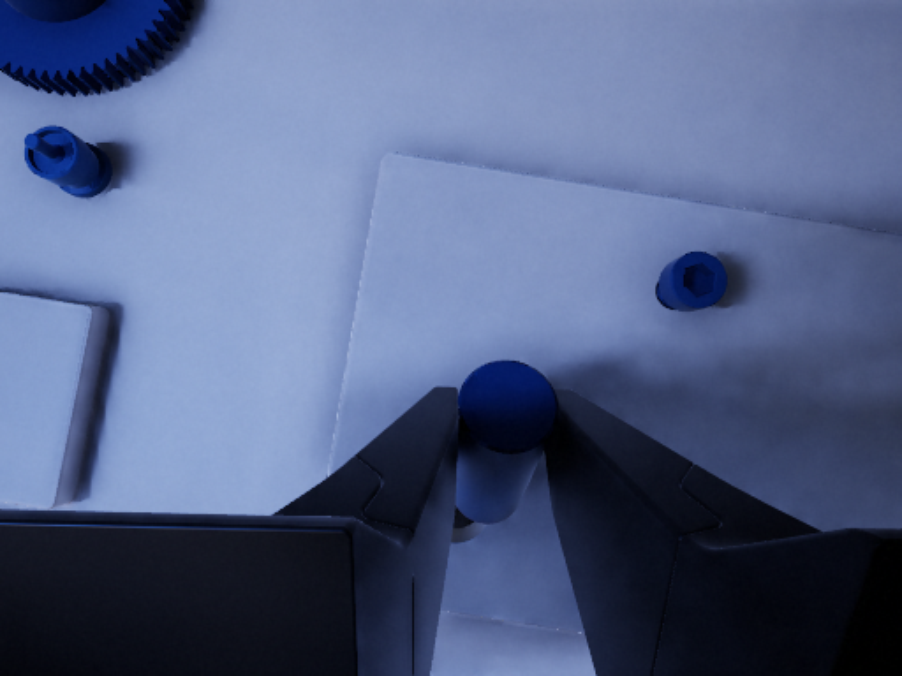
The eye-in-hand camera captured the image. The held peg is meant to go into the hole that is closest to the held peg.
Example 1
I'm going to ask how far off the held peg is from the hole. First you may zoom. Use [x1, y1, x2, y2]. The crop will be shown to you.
[280, 246, 710, 676]
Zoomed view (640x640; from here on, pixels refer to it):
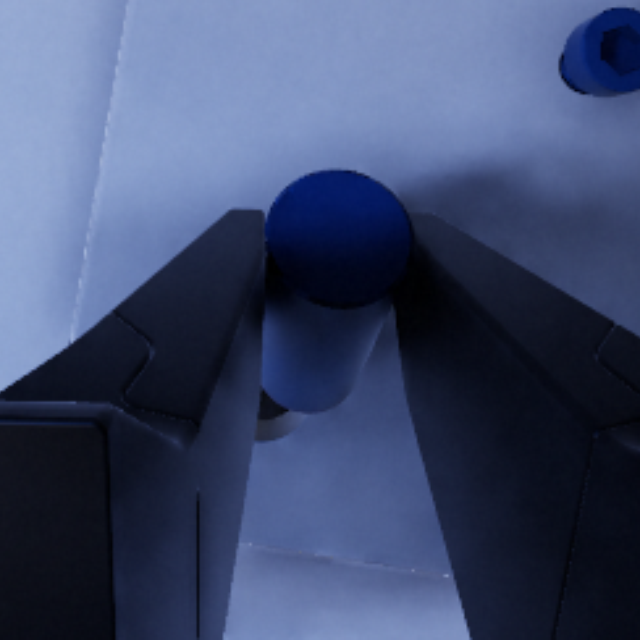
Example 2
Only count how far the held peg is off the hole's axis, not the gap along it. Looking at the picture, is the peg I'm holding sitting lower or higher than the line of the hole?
higher
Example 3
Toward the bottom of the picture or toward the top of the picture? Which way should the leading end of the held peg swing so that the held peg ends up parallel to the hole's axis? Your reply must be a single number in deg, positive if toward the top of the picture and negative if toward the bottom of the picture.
+25
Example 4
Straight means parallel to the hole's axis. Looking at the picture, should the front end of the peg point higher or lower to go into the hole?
higher
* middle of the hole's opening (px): (261, 387)
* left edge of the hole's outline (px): (207, 387)
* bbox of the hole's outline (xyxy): [207, 332, 314, 441]
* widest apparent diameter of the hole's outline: 109 px
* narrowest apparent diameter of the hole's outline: 106 px
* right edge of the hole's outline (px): (315, 386)
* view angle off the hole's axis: 11°
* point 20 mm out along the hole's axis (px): (263, 416)
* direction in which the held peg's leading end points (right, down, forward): [-0.02, 0.48, 0.88]
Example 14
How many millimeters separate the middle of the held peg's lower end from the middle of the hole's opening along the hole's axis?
Unclear from nearly end-on: about 0 to 14 mm. A side view would settle it.
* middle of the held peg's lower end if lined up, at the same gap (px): (261, 395)
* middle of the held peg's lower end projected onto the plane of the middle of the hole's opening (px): (304, 353)
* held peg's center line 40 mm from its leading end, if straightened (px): (332, 424)
